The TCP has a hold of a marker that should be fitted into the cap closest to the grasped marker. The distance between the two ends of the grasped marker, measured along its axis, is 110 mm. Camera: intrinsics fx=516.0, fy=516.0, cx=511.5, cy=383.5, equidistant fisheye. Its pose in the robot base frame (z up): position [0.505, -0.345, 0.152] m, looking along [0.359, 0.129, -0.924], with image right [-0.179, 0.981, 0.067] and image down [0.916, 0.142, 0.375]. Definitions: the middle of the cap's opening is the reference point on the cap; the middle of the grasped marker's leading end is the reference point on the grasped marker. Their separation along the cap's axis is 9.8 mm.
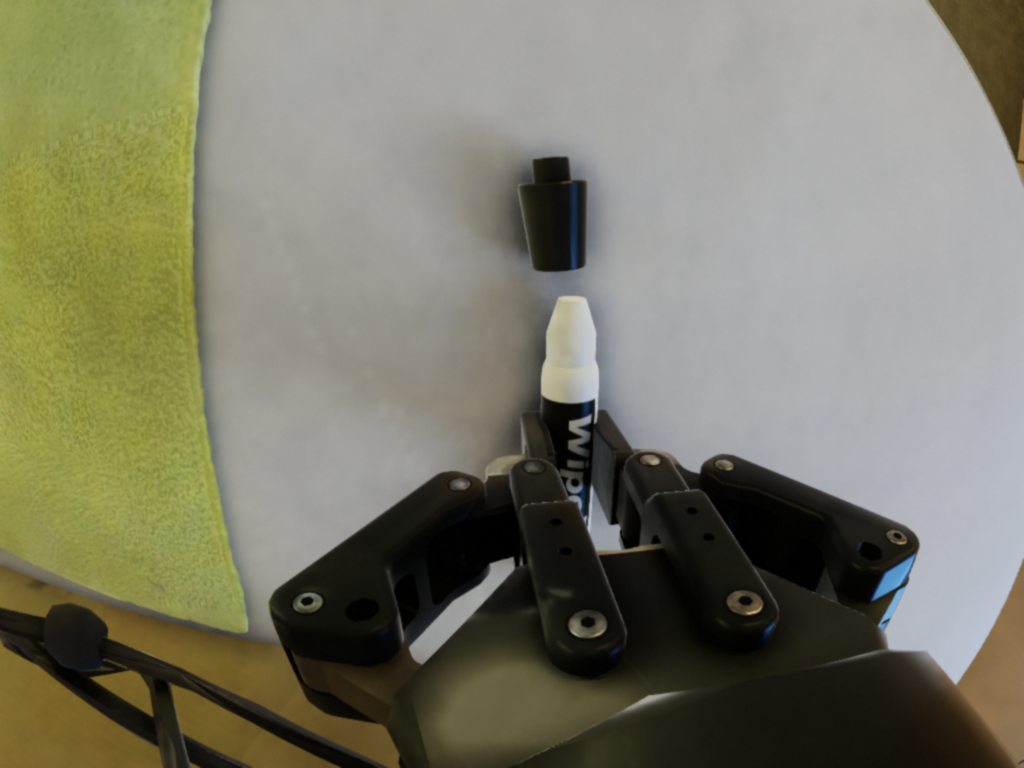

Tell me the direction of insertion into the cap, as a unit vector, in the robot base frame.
[-0.96, -0.27, 0.01]
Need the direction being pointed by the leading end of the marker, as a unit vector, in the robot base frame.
[-0.98, -0.19, -0.02]
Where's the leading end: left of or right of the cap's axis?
Right
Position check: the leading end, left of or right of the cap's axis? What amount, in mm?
3.0 mm right
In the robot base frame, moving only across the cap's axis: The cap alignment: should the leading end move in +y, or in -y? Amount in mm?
2.8 mm -y
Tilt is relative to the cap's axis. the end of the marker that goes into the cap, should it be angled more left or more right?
left
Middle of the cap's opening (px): [559, 265]
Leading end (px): [572, 298]
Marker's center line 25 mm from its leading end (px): [569, 381]
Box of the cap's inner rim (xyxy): [533, 260, 585, 270]
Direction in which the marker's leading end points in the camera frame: [-0.01, -0.93, -0.36]
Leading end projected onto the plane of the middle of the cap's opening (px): [569, 264]
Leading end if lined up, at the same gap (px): [561, 299]
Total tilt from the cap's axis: 6 deg
